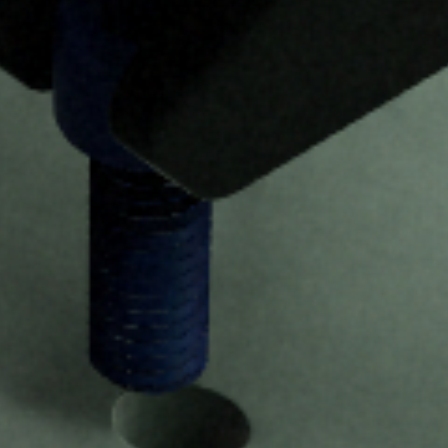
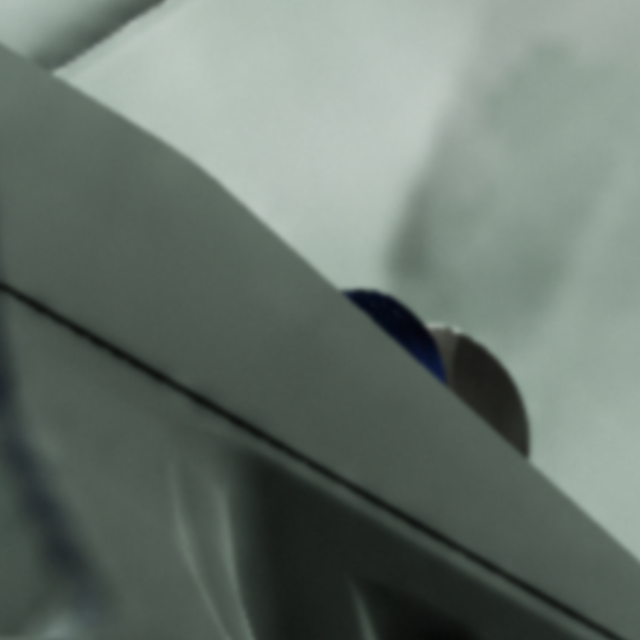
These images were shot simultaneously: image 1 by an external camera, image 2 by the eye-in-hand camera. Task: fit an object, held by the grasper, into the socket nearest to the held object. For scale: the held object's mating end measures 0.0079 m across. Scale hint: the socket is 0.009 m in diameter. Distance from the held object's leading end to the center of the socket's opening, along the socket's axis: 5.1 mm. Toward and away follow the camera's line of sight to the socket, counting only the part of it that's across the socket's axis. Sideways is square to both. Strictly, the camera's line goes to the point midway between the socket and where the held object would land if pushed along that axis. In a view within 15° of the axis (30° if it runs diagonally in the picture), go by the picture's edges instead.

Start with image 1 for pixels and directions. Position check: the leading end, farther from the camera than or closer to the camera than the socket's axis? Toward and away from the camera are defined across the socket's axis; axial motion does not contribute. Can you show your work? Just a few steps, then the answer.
Image 1: leading end at (147, 357), socket at (181, 421)
Image 2: leading end at (366, 383), socket at (430, 429)
Let g be the gap along the axis, d the offset away from image 1's camera, and s the offset to the right in image 1
s ≈ -2.8 mm
In image 1 it looks 3.7 mm out along the axis: 0.82 g + 0.58 d = 3.7
In image 2 it looks 1.6 mm out along the axis: 0.42 g - 0.8 d + 0.43 s = 1.6
Solving: g = 5.1 mm, d = -0.8 mm
Final answer: Closer

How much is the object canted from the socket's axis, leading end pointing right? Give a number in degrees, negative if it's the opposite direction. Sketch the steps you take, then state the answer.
Leading end at (147, 357)
20 mm back along its center line: (151, 114)
If it were straight, that would be at (186, 99)
The difference has a component of 31.7 px left
At about 15.87 px/mm, that's 31.7 / 15.87 = 2.0 mm
Its tail end leans asin(2.0 / 20) = 6° that way, so its leading end points right
Final answer: 6

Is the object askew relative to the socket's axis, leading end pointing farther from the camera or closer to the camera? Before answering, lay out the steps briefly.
If it were straight, the object would be seen about 56° from end-on
It's seen about 50° from end-on
Its tail end leans 56 - 50 = 6° closer to the camera, so its leading end points farther from the camera
Final answer: Farther
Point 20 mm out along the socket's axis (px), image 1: (220, 167)
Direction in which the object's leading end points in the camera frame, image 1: [0.03, 0.84, 0.55]
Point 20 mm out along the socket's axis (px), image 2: (226, 527)
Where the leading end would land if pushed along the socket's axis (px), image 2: (412, 364)
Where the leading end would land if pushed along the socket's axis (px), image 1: (138, 421)

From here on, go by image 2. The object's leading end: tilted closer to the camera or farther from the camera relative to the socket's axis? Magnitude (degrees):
Closer, 3°
